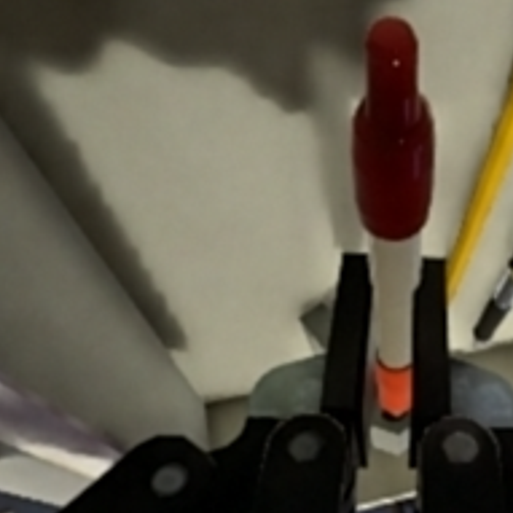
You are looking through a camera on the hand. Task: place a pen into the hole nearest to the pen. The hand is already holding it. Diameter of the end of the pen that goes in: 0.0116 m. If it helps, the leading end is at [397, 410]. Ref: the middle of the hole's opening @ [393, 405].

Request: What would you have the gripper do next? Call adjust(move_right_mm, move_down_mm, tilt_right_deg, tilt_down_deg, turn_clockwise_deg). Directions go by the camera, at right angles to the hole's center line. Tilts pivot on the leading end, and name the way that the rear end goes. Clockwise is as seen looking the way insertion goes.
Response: adjust(-1.5, -4.3, 0, 1, 0)
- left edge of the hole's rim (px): [376, 405]
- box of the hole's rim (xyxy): [376, 389, 409, 422]
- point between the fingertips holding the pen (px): [394, 289]
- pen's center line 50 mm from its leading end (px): [396, 360]
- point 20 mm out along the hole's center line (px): [392, 390]
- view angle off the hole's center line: 15°
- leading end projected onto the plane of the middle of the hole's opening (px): [396, 416]
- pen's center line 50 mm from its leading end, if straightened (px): [397, 363]
